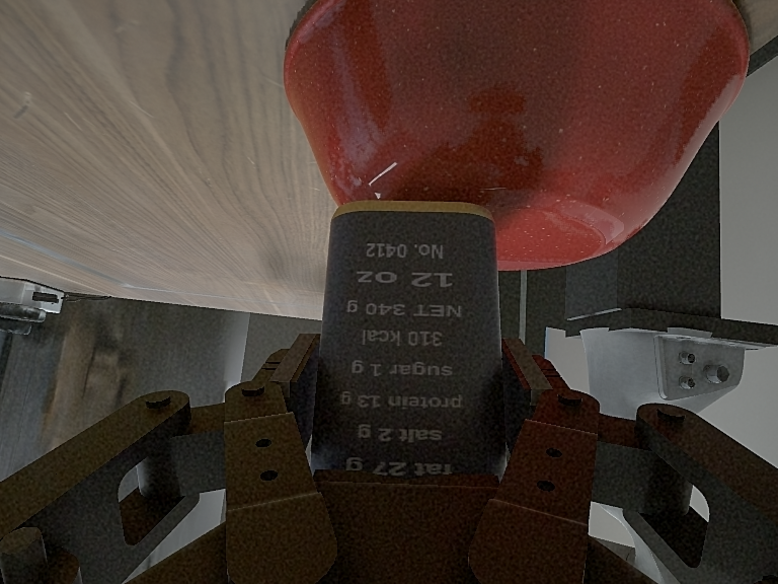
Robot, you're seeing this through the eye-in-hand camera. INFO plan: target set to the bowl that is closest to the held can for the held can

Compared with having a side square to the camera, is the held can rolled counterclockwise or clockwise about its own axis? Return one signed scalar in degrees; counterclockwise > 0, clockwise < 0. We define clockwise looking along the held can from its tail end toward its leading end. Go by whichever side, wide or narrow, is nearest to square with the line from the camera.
-0.8

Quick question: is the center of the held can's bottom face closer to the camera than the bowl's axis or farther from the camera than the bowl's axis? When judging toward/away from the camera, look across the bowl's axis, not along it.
Closer

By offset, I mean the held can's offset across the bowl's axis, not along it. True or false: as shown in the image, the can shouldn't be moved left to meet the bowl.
True

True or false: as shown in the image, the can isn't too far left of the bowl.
False

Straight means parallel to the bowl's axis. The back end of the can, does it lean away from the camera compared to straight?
No

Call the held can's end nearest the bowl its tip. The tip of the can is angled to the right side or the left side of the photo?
It is angled to the left side.

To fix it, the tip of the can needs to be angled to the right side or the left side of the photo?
It needs to be angled to the right side.
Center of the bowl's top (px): (483, 244)
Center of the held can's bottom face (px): (410, 250)
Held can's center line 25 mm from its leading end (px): (408, 320)
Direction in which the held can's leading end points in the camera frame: [0.03, -0.97, 0.22]
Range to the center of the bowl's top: 19.4 cm
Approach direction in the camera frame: [0.10, -0.98, 0.16]
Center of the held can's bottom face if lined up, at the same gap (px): (481, 264)
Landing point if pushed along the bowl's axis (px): (412, 229)
